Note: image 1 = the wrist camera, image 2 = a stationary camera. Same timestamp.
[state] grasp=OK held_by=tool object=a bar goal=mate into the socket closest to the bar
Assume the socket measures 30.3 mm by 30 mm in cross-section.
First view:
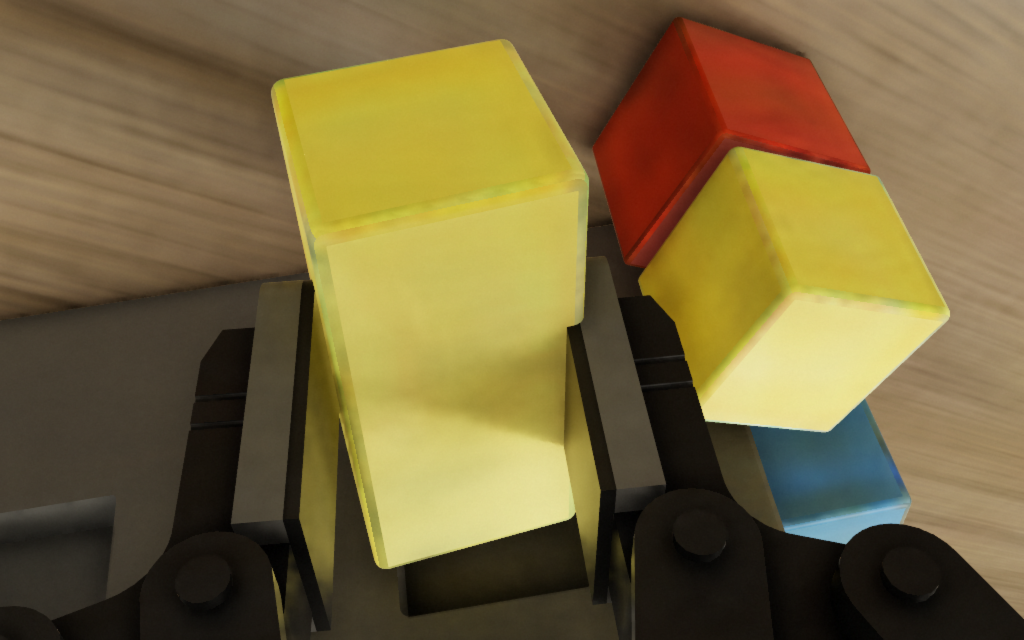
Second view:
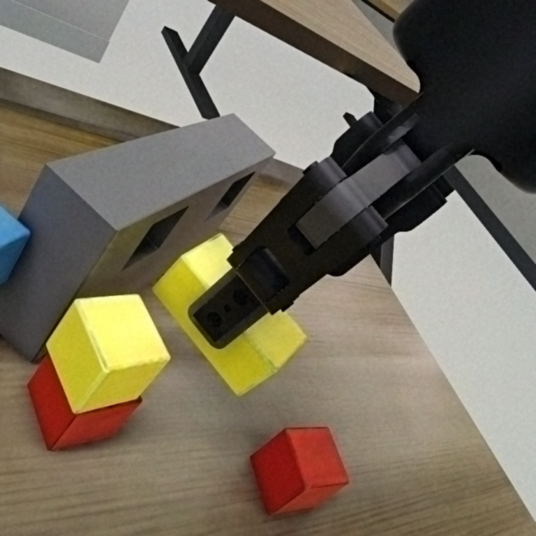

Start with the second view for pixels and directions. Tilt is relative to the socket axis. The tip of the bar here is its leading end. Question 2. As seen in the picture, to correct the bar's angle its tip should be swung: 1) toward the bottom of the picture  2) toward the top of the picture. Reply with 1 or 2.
1
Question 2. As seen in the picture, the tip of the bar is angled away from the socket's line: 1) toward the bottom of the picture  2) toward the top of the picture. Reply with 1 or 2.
2
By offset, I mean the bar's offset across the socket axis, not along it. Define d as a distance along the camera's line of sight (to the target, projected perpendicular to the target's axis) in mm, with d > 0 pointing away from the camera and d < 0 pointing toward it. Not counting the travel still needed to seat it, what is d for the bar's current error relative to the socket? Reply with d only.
2.7
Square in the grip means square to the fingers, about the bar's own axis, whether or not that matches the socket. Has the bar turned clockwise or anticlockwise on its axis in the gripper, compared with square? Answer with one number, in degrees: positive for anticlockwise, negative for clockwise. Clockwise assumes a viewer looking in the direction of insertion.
12
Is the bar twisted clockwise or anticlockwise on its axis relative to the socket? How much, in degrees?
anticlockwise, 9 deg
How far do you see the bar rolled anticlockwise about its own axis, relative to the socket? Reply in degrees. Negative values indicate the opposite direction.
9
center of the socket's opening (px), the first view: (486, 514)
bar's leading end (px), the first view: (454, 468)
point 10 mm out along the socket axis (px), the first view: (480, 483)
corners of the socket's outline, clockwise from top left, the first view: (387, 450), (563, 421), (597, 585), (400, 618)
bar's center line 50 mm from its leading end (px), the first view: (428, 206)
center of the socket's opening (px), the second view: (155, 237)
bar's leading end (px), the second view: (186, 259)
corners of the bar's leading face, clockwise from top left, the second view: (180, 255), (222, 230), (191, 263), (149, 289)
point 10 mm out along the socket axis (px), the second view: (172, 253)
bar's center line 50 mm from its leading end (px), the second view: (258, 347)
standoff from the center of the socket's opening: 16.1 mm
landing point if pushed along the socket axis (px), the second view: (160, 235)
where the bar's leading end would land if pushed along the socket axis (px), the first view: (465, 518)
